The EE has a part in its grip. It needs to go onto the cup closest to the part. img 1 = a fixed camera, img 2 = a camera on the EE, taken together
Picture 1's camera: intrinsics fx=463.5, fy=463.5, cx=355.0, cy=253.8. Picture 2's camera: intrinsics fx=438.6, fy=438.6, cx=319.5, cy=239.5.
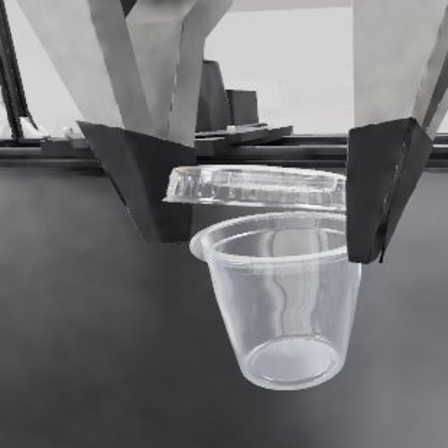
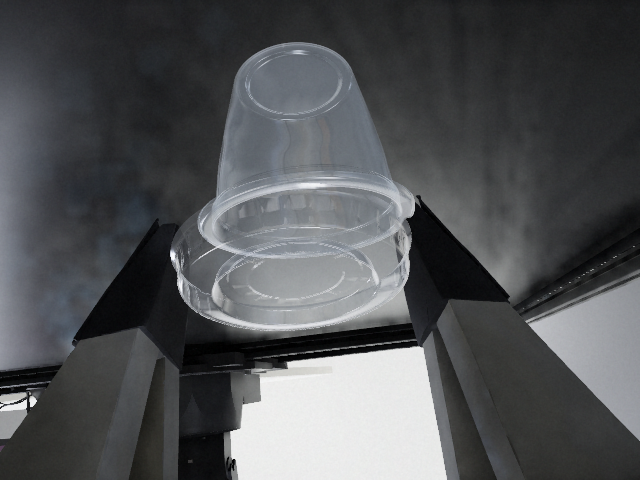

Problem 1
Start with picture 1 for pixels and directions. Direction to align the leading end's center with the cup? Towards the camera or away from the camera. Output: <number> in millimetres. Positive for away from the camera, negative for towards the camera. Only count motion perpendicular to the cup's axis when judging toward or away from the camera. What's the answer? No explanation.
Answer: -1.4

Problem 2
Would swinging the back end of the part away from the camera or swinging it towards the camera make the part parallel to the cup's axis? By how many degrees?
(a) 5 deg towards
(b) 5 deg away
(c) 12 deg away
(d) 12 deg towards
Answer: d

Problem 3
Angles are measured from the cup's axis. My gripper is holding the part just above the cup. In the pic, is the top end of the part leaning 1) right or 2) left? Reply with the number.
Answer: 1

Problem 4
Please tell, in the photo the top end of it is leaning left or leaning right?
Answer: right
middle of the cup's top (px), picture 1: (285, 231)
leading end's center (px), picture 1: (269, 206)
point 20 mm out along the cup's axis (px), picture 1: (279, 146)
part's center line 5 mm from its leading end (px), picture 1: (270, 185)
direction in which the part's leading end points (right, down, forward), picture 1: [-0.06, 0.99, 0.10]
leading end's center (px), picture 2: (293, 257)
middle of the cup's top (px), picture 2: (308, 228)
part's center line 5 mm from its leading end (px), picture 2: (295, 280)
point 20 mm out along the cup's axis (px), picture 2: (318, 326)
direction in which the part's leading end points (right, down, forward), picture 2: [-0.10, -0.84, 0.53]
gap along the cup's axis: 5.9 mm
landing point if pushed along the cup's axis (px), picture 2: (291, 230)
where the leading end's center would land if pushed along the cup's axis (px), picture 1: (271, 230)

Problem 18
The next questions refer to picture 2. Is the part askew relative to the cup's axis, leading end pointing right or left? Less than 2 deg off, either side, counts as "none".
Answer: none
